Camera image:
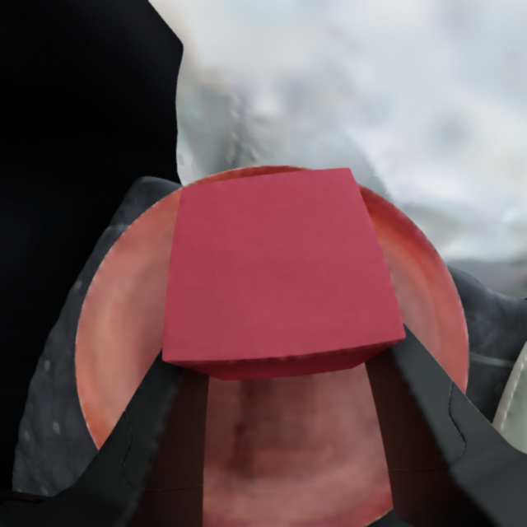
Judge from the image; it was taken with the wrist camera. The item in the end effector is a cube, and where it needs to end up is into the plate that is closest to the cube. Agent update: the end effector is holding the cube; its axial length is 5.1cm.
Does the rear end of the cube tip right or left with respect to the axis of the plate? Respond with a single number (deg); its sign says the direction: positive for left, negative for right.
0
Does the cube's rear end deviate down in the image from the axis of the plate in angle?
No
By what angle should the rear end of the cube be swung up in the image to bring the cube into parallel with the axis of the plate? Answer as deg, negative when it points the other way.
-4
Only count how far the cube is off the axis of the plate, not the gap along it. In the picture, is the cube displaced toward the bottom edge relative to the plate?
No
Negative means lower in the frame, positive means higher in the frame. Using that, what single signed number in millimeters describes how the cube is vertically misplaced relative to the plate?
+10.0 mm
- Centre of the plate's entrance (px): (254, 341)
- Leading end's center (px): (282, 315)
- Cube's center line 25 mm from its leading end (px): (279, 291)
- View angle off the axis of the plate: 11°
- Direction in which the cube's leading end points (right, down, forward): [0.11, 0.49, 0.87]
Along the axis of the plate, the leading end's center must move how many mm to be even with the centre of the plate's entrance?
Unclear when looking along the axis: roughly 0 to 8 mm. A side view would help.
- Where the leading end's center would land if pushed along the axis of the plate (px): (282, 317)
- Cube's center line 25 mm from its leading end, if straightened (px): (278, 296)
